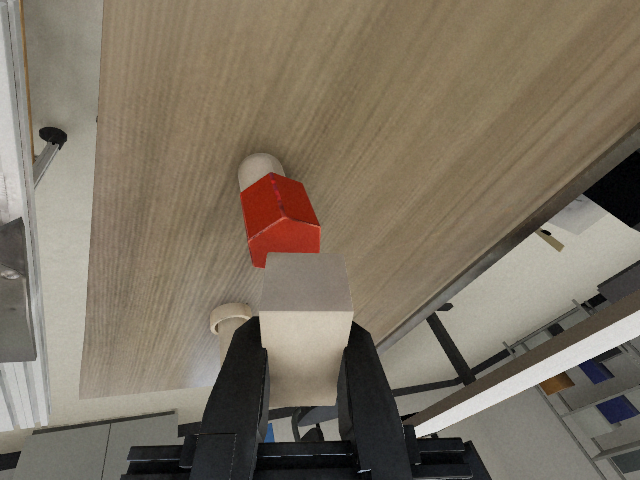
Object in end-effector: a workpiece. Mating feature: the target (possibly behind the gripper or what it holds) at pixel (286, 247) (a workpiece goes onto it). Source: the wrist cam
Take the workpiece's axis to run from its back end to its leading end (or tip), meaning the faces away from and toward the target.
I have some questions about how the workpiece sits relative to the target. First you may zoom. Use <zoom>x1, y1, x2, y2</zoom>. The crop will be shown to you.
<zoom>180, 130, 460, 410</zoom>
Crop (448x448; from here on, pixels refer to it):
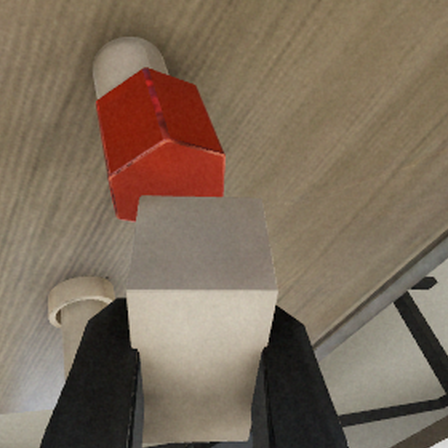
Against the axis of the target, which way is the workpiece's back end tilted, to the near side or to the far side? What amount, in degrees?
near side, 13°
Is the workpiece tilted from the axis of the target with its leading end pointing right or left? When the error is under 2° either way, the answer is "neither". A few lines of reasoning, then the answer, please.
Leading end at [197, 283]
20 mm back along its center line: [197, 346]
If it were straight, that would be at [216, 350]
The difference has a component of 16.7 px left
At about 4.05 px/mm, that's 16.7 / 4.05 = 4.1 mm
Its back end leans asin(4.1 / 20) = 12° that way, so its leading end points right
Answer: right
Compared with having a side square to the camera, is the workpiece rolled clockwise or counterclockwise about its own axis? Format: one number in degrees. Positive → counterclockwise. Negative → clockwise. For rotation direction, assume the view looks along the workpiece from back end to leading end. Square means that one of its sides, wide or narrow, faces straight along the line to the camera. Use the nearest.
-2
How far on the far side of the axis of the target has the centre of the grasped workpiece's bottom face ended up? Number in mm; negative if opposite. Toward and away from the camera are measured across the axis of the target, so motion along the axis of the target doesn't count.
-2.3
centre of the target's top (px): [170, 187]
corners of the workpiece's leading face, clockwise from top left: [139, 194], [262, 196], [240, 348], [147, 349]
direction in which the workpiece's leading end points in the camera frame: [-0.05, -0.59, 0.80]
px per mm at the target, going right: 3.0
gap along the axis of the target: 39.0 mm
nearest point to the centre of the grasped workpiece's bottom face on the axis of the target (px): [198, 287]
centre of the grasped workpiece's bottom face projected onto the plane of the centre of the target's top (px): [169, 183]
